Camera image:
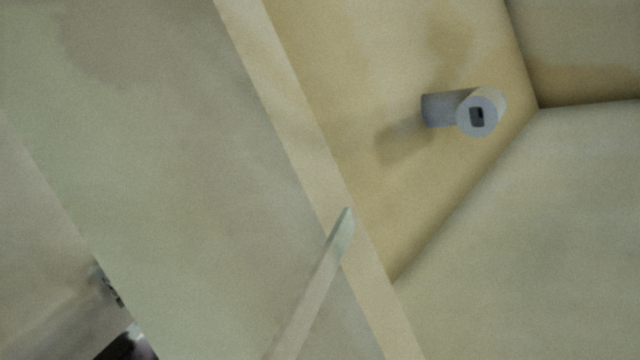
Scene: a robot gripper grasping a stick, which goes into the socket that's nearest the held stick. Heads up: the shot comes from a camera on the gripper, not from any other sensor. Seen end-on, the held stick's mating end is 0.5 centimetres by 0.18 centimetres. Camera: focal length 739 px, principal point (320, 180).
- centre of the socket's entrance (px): (476, 117)
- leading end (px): (349, 217)
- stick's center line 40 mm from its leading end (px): (294, 312)
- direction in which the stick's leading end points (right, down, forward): [0.22, -0.27, 0.94]
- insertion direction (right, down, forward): [0.31, -0.21, 0.93]
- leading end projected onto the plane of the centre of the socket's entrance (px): (465, 108)
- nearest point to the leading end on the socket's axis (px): (372, 236)
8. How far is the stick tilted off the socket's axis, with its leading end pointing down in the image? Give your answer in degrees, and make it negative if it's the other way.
-3
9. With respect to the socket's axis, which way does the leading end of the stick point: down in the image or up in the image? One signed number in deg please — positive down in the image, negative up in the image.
-3
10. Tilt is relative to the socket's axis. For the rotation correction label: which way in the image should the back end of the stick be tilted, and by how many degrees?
Left, 5°
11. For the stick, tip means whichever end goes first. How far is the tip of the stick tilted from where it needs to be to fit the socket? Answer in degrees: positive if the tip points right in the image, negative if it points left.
-5°
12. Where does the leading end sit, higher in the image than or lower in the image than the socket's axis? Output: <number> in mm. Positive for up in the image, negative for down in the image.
3.2
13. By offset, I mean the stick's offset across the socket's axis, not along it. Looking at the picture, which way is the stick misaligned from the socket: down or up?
Up
